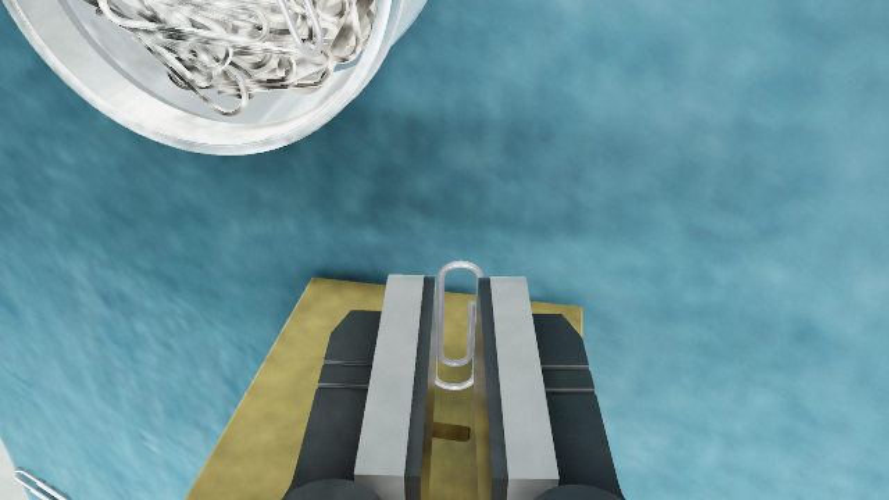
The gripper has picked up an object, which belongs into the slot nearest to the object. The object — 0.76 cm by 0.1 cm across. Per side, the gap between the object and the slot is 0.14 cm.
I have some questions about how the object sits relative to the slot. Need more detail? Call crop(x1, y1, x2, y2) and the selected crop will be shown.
crop(340, 200, 640, 500)
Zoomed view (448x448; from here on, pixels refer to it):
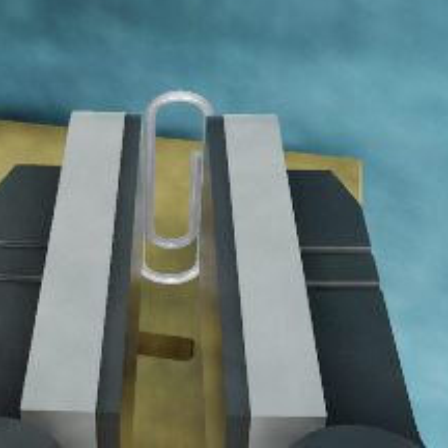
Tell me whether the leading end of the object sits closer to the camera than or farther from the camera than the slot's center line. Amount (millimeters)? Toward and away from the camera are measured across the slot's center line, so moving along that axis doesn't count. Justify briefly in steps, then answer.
Leading end at [169, 282], slot at [151, 344]
Gap along the axis ≈ 11.7 mm
Pushed straight in, it lands at [167, 355]
Its miss has a component of 10.3 px closer to the camera
Scale that way ≈ 6.42 px/mm
Offset = 10.3 / 6.42 = 1.6 mm
=> 1.6 mm closer
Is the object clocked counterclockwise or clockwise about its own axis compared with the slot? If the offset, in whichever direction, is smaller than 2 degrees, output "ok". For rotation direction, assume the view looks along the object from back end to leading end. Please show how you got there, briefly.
Across its leading end, its midline runs from [142, 281] to [196, 282]
Matched to the slot, that would run from [143, 278] to [196, 285]
So it's rolled about 9° counterclockwise
=> Counterclockwise
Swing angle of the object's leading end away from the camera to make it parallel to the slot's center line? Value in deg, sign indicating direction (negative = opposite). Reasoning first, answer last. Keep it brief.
If it were straight, the object would be seen about 46° from end-on
It's seen about 37° from end-on
Its back end leans 46 - 37 = 9° closer to the camera, so its leading end points farther from the camera
=> -9
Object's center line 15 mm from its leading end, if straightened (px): [173, 175]
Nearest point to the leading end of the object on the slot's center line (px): [153, 271]
